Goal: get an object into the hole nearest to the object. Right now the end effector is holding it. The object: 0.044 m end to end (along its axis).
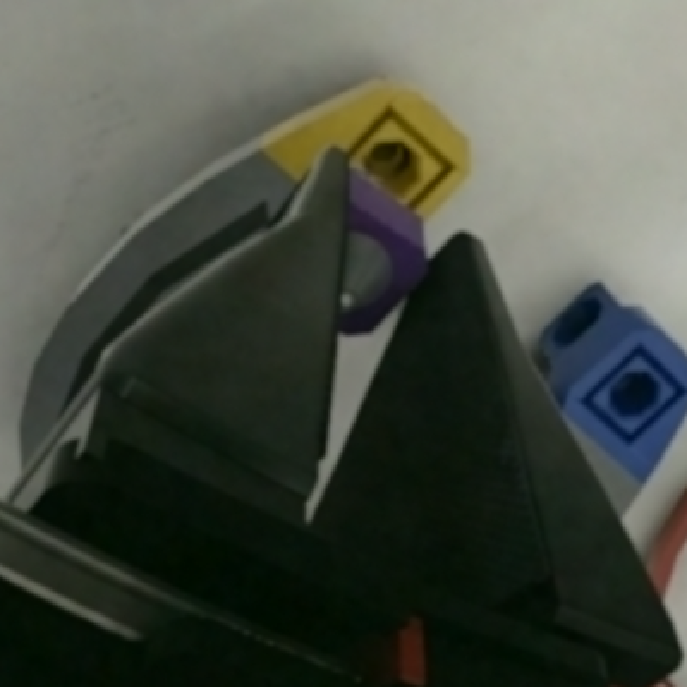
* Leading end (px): [353, 177]
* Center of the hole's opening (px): [390, 169]
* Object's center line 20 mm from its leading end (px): [349, 228]
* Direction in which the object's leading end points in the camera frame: [0.03, -0.44, 0.90]
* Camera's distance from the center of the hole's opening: 20.1 cm

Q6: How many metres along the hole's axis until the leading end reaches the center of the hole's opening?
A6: Unclear from nearly end-on: about 0.011 to 0.032 m. A side view would help.
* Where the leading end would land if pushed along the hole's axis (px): [349, 152]
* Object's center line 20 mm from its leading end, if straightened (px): [358, 206]

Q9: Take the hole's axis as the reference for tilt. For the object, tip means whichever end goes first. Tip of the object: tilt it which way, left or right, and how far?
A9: 4° to the left

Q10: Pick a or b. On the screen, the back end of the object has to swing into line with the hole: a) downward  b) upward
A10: b

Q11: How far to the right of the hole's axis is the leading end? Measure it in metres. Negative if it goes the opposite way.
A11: -0.009

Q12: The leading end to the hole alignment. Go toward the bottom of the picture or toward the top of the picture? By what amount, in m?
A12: 0.004 m down

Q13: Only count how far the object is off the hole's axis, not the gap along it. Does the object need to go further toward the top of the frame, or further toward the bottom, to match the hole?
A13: Further toward the bottom
